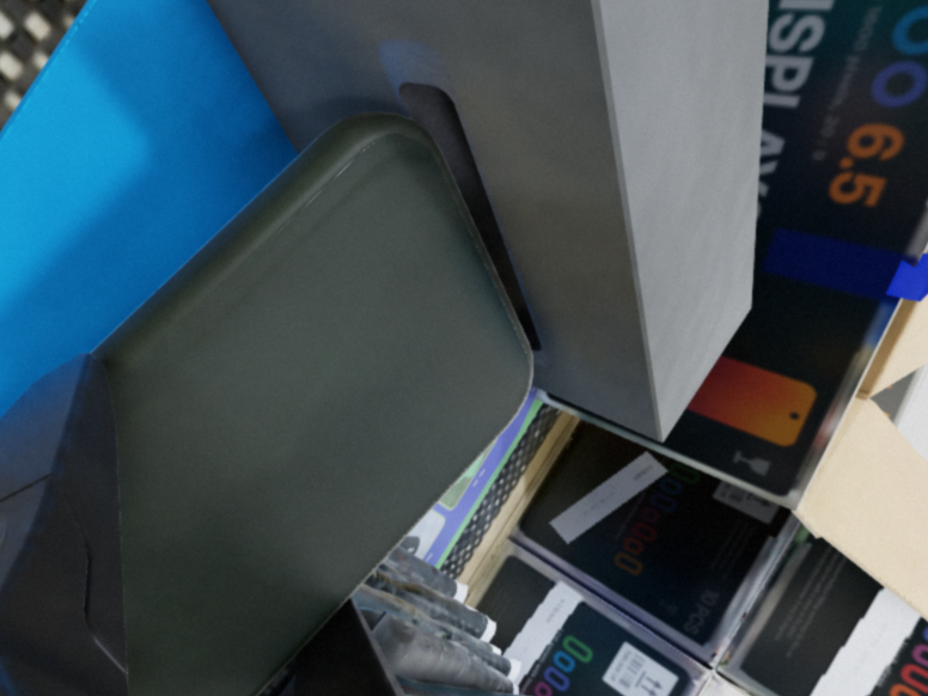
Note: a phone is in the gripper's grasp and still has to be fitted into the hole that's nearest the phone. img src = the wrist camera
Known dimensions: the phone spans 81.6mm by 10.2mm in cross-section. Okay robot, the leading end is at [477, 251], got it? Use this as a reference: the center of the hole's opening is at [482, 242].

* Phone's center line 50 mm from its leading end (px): [301, 431]
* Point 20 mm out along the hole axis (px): [426, 318]
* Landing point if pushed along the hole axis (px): [487, 237]
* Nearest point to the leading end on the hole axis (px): [472, 256]
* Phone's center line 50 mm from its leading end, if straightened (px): [327, 453]
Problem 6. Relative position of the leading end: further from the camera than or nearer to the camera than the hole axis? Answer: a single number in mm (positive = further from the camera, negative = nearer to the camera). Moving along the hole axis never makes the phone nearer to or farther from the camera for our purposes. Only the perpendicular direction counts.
-3.0
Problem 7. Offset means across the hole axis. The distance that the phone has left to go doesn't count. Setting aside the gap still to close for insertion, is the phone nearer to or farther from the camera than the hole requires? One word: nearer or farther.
nearer
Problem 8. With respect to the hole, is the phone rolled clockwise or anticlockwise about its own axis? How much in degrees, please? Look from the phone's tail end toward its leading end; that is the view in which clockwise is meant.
Anticlockwise, 10°
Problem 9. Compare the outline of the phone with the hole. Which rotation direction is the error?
Counterclockwise
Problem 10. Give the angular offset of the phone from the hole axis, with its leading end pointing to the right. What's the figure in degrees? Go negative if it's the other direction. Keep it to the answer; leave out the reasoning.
7
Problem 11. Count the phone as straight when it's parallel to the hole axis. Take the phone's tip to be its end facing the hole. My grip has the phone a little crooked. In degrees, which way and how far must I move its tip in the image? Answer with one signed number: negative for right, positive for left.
7°
